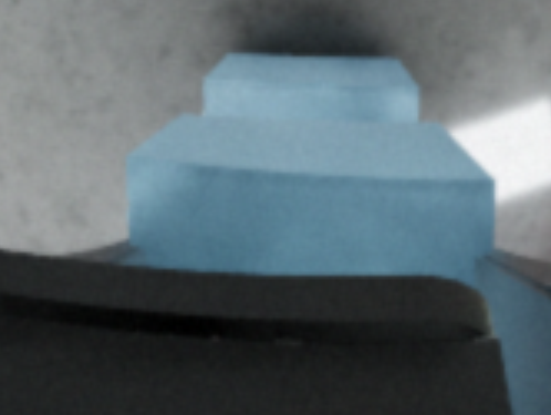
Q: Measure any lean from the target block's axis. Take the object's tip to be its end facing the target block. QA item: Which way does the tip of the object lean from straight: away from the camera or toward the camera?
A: The tip leans 4° away from the camera.
